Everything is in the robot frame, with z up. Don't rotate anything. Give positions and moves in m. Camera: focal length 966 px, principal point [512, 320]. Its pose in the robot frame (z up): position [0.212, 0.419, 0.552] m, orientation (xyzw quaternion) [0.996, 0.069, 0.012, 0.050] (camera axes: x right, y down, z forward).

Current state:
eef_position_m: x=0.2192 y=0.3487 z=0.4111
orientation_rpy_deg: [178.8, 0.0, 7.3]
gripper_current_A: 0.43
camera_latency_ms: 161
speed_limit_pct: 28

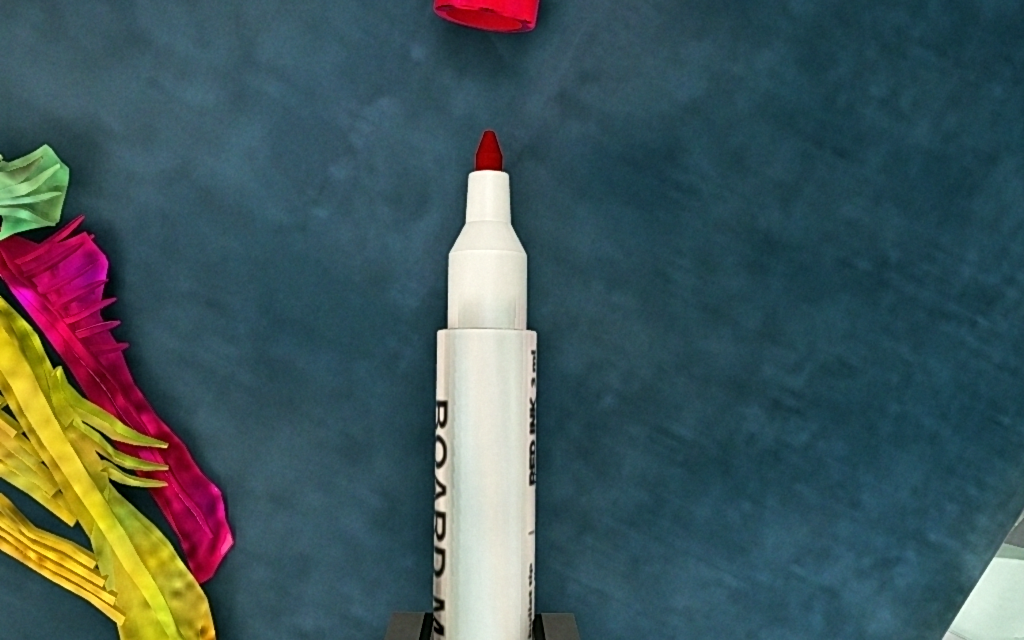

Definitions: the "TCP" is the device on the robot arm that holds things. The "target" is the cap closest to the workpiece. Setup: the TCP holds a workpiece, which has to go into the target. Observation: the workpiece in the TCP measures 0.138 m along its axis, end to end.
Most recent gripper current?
0.43 A

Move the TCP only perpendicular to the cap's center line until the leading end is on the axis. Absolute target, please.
x=0.2154 y=0.3488 z=0.4041
